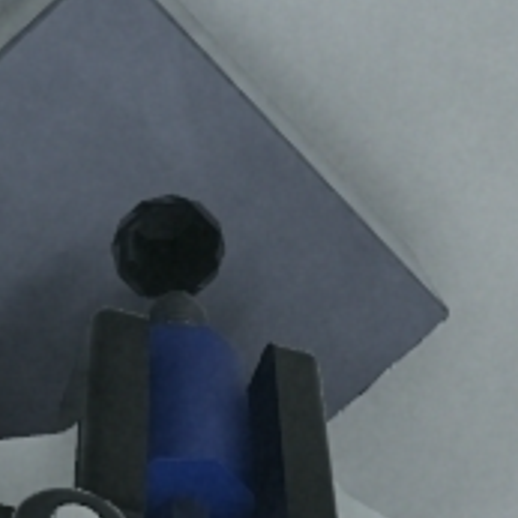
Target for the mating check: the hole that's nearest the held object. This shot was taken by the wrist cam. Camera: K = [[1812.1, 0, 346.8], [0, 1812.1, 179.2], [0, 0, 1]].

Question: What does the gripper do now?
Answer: Swing the held object's tail end 4° to the right and 11° nearer to the camera, pivoting on its leading end. Shift the held object 5.8 mm nearer to the camera. Then push it straight in.
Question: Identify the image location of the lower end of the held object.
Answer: (176, 305)
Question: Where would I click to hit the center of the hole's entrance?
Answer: (168, 249)
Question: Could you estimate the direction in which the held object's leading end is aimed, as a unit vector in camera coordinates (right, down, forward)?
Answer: [-0.10, -0.45, 0.89]
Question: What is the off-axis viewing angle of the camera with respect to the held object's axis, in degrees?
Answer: 31
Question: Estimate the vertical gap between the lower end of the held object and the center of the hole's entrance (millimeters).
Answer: 6.7
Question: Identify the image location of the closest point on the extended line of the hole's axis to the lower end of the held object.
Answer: (171, 264)
